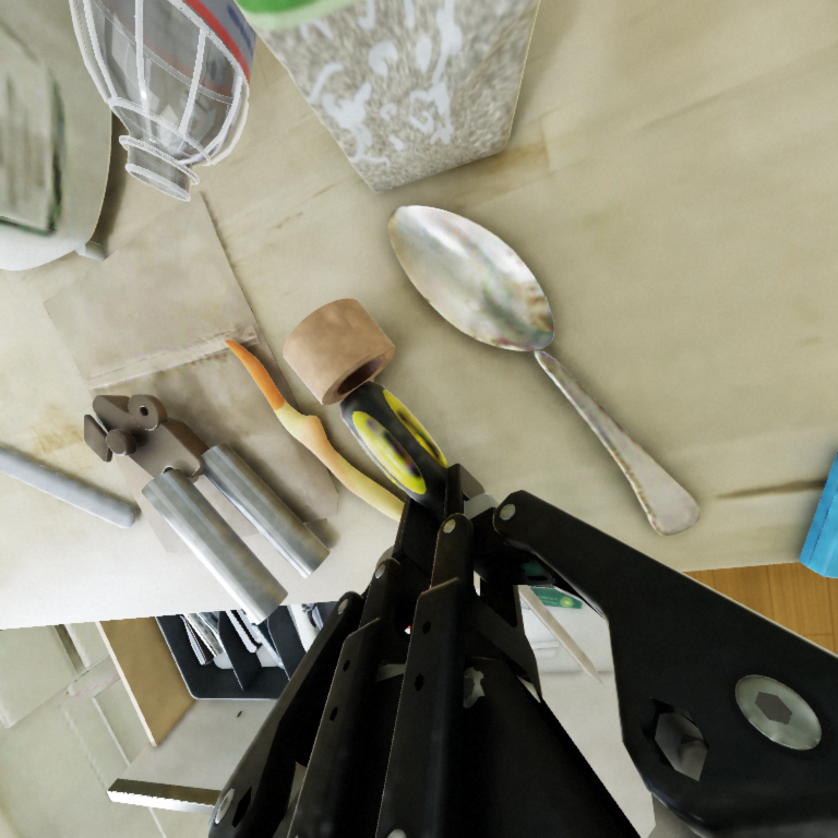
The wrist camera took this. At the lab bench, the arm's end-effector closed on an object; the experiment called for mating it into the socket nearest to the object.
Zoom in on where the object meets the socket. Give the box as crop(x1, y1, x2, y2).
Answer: crop(250, 320, 460, 530)
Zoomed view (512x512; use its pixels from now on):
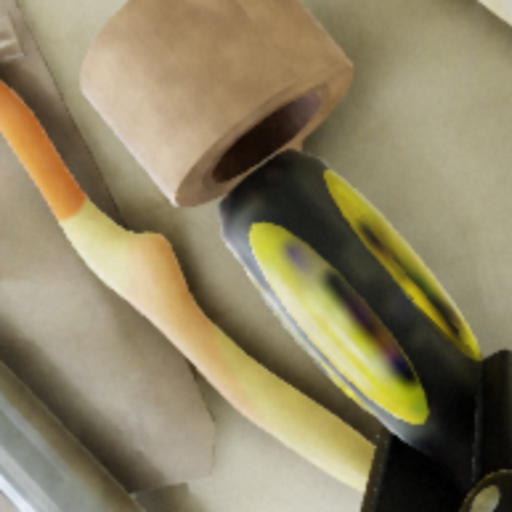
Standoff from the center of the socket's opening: 2.7 mm
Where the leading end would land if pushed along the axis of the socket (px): (243, 163)
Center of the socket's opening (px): (268, 138)
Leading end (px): (252, 174)
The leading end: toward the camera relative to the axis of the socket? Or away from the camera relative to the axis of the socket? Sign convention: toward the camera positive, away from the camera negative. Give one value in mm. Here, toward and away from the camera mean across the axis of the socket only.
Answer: -3.1
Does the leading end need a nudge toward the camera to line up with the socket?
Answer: Yes
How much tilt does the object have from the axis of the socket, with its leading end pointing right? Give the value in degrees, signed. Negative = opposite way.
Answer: -1
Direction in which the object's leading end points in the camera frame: [-0.64, -0.76, -0.08]
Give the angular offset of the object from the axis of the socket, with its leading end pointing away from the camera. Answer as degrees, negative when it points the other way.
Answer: -4
